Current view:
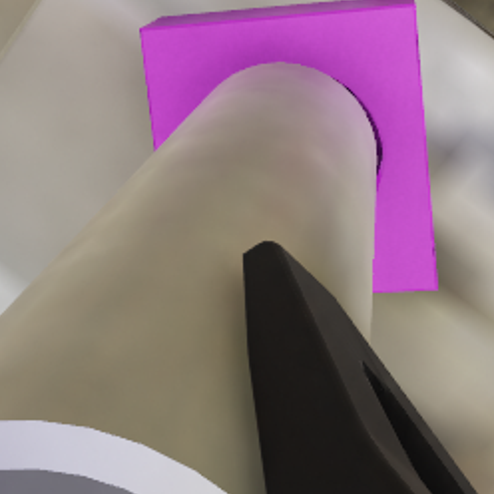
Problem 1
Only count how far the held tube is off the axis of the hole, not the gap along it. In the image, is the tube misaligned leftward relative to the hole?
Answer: Yes
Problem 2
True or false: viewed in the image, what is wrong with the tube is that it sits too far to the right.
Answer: False
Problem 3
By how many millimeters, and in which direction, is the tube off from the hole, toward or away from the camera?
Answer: 2 mm toward the camera
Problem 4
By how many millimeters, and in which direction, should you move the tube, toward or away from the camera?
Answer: 2 mm away from the camera
